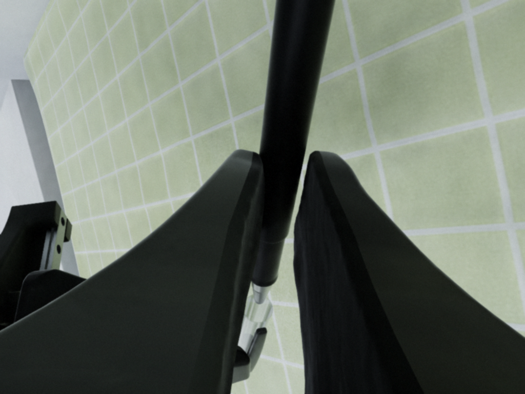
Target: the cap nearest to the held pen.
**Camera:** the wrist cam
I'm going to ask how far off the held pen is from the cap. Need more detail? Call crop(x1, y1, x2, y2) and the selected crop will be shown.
crop(220, 240, 320, 340)
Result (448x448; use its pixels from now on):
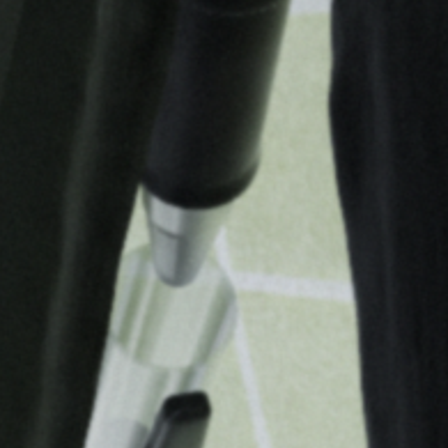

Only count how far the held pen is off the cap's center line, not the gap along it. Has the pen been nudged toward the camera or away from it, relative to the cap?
Away from it

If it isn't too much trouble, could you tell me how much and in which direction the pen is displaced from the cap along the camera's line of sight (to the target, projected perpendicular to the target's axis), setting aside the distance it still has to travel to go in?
2.0 mm away from the camera

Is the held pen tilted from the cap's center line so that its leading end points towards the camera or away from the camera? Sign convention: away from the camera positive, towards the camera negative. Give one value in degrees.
-1

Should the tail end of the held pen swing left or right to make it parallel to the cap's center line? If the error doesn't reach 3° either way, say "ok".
right

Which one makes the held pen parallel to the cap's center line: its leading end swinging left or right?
left

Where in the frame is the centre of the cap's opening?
(169, 304)

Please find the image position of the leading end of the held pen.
(176, 268)

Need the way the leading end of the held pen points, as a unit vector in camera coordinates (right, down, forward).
[-0.08, 0.67, 0.73]

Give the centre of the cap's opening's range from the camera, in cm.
12.9 cm

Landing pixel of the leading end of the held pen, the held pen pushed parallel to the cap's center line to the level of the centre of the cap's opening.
(173, 277)

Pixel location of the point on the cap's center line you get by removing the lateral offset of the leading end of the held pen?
(172, 295)
